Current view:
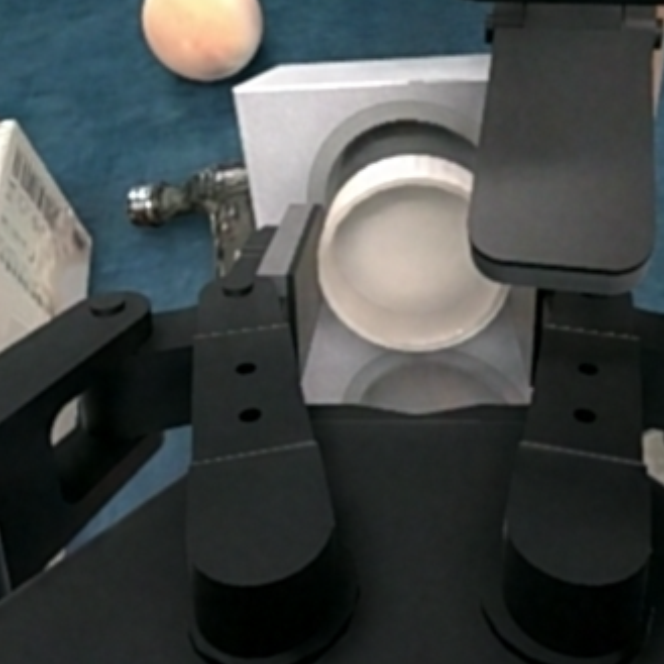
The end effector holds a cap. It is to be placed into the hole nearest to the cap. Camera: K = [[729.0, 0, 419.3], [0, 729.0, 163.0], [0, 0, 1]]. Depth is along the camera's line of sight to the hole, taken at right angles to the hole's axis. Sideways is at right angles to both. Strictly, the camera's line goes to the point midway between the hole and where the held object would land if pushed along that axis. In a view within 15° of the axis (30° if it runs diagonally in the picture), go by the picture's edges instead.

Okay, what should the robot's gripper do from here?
Swing the cap's rear end 11° left and 6° to the far side, pivoting on its leading end. Shift the cap 3 mm left and 2 mm to the near side. Then push it straight in.
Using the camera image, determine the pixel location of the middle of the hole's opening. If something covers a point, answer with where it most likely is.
(414, 210)
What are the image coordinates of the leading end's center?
(415, 237)
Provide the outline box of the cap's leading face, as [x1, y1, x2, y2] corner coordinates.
[326, 153, 504, 314]
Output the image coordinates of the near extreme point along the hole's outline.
(458, 132)
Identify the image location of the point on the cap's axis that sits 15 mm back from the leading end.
(414, 266)
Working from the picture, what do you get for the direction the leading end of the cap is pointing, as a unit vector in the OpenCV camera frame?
[0.01, -0.32, 0.95]
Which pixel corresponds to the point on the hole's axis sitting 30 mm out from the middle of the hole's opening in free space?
(381, 267)
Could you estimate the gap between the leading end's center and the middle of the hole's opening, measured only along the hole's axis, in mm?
7 mm
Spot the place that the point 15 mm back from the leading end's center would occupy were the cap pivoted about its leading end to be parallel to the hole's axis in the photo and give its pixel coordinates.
(399, 266)
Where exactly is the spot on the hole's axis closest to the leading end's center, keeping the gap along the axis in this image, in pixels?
(407, 222)
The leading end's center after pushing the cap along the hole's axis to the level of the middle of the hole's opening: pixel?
(422, 224)
